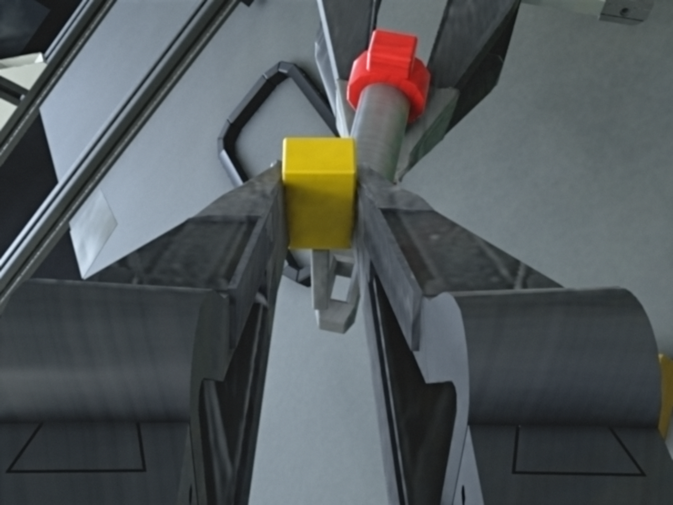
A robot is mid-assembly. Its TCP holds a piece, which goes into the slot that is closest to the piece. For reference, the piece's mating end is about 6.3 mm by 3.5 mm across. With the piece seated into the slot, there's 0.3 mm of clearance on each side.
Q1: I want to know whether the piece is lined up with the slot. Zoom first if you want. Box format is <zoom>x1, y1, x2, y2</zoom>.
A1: <zoom>210, 200, 390, 380</zoom>
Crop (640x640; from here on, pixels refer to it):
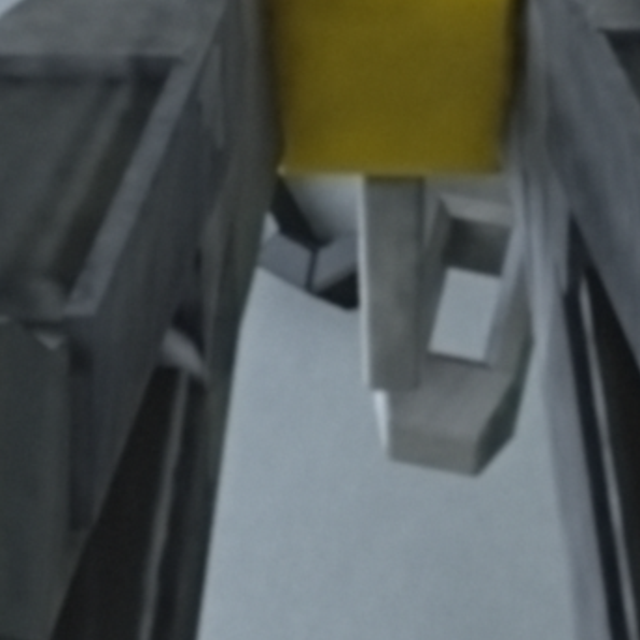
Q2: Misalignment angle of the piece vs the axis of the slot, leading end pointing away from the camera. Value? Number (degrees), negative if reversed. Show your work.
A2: If it were straight, the piece would be seen about 26° from end-on
It's seen about 31° from end-on
Its back end leans 31 - 26 = 5° farther from the camera, so its leading end points closer to the camera
Answer: -5
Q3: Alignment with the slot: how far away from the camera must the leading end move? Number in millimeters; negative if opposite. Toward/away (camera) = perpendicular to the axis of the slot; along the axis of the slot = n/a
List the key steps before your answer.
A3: Leading end at (394, 366), slot at (466, 280)
Gap along the axis ≈ 1.6 mm
Pushed straight in, it lands at (394, 378)
Its miss has a component of 99.9 px closer to the camera
Scale that way ≈ 14.68 px/mm
Offset = 99.9 / 14.68 = 6.8 mm
Answer: 6.8
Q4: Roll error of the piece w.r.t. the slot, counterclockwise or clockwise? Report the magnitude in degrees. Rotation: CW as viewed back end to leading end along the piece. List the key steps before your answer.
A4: Across its leading end, its midline runs from (365, 366) to (423, 366)
Matched to the slot, that would run from (365, 361) to (422, 372)
So it's rolled about 13° counterclockwise
Answer: Counterclockwise, 13°
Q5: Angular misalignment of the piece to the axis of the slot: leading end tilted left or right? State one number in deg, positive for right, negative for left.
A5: 0
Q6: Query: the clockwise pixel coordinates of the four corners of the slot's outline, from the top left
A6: (447, 203), (519, 217), (486, 359), (412, 344)
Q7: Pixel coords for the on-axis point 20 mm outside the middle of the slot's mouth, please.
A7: (475, 113)
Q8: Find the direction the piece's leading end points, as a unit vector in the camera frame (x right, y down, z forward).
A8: [-0.01, 0.56, 0.83]
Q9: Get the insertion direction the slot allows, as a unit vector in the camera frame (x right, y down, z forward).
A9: [-0.02, 0.49, 0.87]
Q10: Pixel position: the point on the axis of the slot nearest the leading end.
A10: (467, 268)
